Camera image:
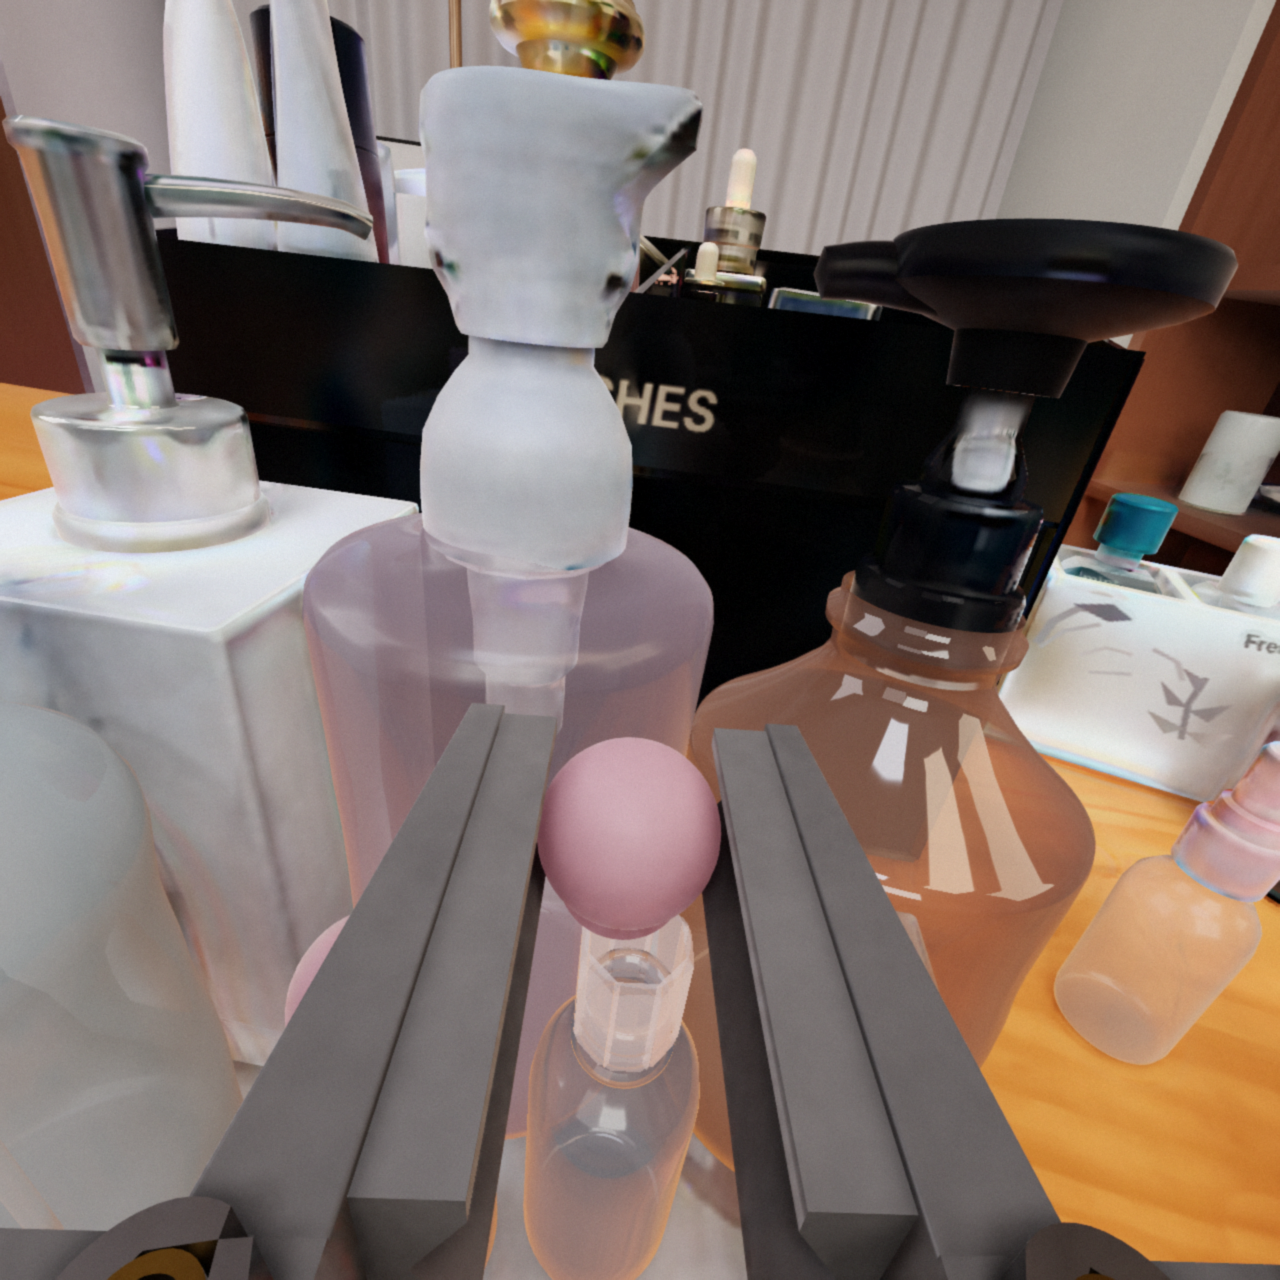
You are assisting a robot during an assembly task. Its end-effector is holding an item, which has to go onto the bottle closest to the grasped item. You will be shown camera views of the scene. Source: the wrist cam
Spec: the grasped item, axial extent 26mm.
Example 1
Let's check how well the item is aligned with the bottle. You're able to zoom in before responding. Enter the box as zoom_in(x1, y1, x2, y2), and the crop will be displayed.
zoom_in(380, 660, 760, 1040)
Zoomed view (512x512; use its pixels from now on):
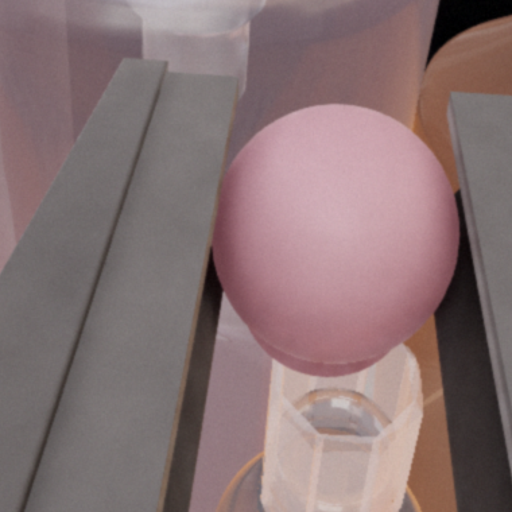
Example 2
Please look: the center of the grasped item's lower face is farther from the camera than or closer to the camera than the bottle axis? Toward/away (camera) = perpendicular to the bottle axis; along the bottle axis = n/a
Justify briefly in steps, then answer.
Leading end at (326,291), bottle at (348,375)
Gap along the axis ≈ 10.9 mm
Pushed straight on, it lands at (317,355)
Its miss has a component of 14.2 px farther from the camera
Scale that way ≈ 7.4 px/mm
Offset = 14.2 / 7.4 = 1.9 mm
Final answer: farther
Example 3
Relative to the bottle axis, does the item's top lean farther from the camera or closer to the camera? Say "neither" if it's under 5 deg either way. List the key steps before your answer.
If it were straight, the item would be seen about 41° from end-on
It's seen about 28° from end-on
Its top leans 41 - 28 = 13° closer to the camera, so its leading end points farther from the camera
Final answer: closer
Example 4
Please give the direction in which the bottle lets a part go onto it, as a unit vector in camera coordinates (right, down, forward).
[-0.11, 0.88, 0.47]
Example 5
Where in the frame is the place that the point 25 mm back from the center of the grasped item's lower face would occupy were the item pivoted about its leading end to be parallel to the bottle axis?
(349,115)
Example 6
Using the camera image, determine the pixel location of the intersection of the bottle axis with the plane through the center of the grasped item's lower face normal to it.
(358,311)
